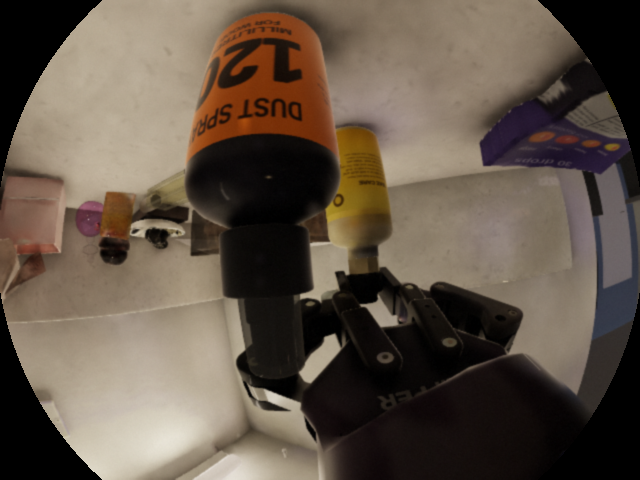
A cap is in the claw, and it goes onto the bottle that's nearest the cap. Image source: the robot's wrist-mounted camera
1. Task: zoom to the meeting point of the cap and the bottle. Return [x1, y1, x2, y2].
[300, 230, 400, 330]
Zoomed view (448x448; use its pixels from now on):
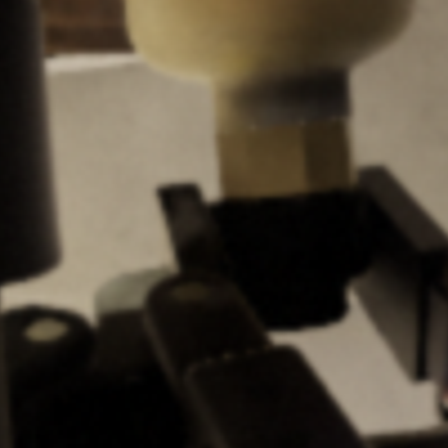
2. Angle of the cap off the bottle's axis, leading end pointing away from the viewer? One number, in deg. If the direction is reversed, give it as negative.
1
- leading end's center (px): [280, 195]
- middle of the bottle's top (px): [290, 190]
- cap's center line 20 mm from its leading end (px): [291, 318]
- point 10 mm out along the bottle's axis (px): [296, 252]
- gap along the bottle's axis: 0.8 mm
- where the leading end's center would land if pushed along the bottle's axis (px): [280, 190]
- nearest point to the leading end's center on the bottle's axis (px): [290, 195]
